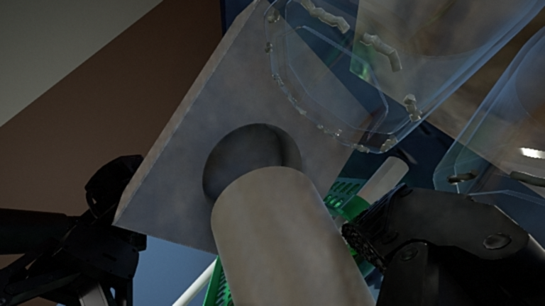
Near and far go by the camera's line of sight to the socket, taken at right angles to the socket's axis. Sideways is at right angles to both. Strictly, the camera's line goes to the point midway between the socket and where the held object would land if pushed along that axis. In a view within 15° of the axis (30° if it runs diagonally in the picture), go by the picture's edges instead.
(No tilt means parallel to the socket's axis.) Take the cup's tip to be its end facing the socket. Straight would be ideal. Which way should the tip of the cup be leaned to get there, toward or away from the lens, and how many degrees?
Away from the lens, 3.2°

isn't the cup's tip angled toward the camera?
yes

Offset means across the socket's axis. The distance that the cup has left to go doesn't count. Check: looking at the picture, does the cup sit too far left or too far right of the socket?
Too far left

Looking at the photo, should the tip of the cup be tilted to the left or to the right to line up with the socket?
To the left.

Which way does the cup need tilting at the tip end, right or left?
Left

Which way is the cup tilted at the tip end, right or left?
Right

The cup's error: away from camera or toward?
Away from the camera.

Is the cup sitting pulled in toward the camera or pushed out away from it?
Pushed out away from the camera, 15.0 mm.

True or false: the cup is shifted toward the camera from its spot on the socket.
False
